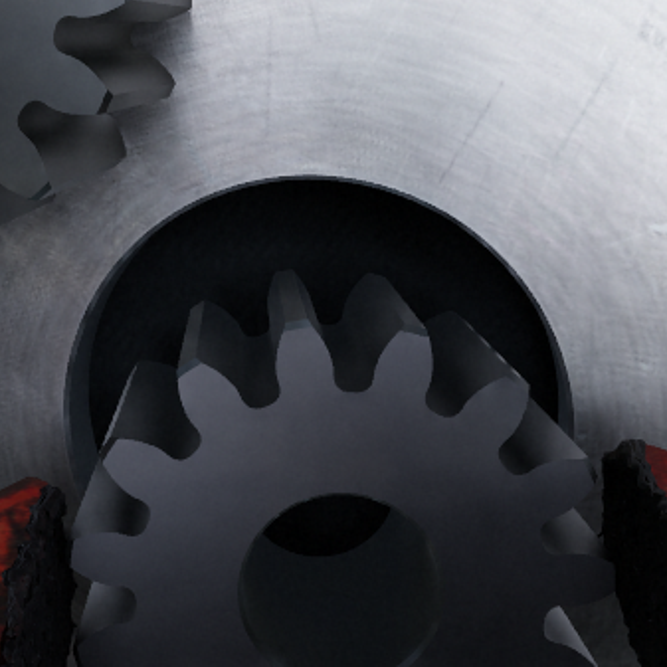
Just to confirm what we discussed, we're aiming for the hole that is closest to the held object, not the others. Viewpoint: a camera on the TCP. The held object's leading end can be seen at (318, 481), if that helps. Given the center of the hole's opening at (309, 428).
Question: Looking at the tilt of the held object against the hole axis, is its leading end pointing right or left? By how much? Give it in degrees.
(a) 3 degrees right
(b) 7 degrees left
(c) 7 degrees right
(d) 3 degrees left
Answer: b
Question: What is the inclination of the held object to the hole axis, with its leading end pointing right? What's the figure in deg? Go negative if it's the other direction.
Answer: -7
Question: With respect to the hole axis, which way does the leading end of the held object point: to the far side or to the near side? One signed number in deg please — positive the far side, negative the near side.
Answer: 4
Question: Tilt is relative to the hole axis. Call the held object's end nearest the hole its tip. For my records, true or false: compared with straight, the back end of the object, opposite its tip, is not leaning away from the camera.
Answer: True
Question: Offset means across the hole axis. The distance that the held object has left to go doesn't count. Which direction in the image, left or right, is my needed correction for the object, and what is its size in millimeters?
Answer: Left, 2 mm
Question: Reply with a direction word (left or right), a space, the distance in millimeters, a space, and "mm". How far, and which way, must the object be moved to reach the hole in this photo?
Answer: left 2 mm
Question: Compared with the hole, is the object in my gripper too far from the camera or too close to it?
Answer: It's too far from the camera.
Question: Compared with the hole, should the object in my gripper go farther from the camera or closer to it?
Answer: It should go closer to the camera.
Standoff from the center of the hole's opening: 4 mm
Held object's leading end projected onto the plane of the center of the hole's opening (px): (321, 466)
